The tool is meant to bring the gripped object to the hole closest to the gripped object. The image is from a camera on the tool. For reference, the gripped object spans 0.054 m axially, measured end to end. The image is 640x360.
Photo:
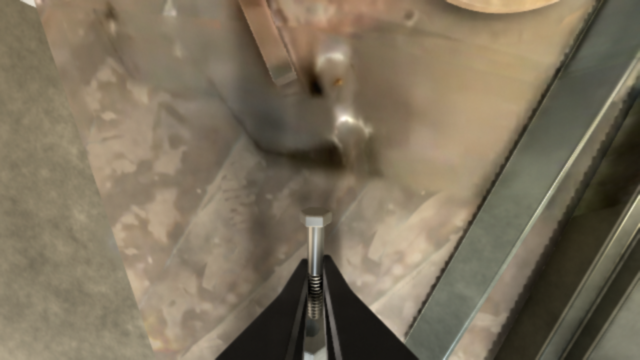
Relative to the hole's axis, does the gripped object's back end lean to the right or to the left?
Left
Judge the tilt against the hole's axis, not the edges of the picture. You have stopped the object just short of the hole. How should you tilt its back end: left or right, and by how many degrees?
Right, 5°
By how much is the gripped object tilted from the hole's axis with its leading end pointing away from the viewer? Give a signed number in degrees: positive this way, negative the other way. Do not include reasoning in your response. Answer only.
1
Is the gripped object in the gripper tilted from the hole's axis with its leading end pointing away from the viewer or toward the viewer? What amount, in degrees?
Away, 1°
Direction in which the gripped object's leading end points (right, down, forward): [0.00, 0.98, 0.19]
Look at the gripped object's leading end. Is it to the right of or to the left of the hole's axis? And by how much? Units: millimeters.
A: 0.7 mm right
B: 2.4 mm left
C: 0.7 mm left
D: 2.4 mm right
D
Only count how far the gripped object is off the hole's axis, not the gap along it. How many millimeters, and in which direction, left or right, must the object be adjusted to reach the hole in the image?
2.4 mm, left
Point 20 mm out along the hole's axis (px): [312, 293]
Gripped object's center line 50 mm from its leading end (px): [315, 219]
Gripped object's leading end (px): [315, 313]
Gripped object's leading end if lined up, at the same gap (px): [310, 313]
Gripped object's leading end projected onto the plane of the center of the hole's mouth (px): [314, 327]
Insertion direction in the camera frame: [-0.09, 0.98, 0.18]
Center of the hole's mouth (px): [309, 327]
